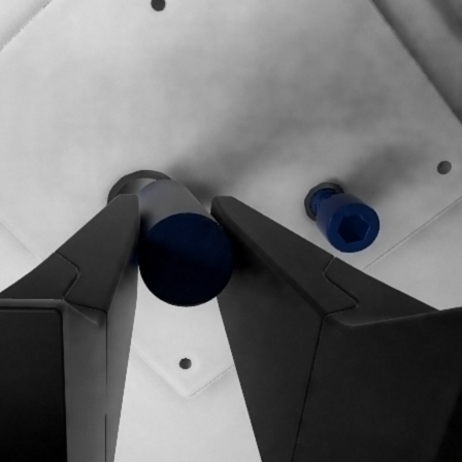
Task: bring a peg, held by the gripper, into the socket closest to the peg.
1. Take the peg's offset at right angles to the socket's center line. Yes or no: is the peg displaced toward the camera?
Yes
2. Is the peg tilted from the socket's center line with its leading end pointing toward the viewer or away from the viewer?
away
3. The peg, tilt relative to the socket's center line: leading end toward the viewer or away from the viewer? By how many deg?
away, 10°
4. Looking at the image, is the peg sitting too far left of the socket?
No
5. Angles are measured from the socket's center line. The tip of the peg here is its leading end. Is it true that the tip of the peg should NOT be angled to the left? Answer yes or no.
yes
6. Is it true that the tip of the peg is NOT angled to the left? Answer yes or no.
no
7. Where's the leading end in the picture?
(164, 210)
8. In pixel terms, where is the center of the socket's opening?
(144, 208)
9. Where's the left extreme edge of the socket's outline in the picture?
(113, 211)
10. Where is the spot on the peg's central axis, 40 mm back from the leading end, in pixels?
(181, 247)
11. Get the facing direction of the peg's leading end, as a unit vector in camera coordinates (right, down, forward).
[-0.02, -0.11, 0.99]
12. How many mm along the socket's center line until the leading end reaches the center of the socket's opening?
7.1 mm
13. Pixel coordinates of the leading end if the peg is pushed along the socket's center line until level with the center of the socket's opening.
(162, 201)
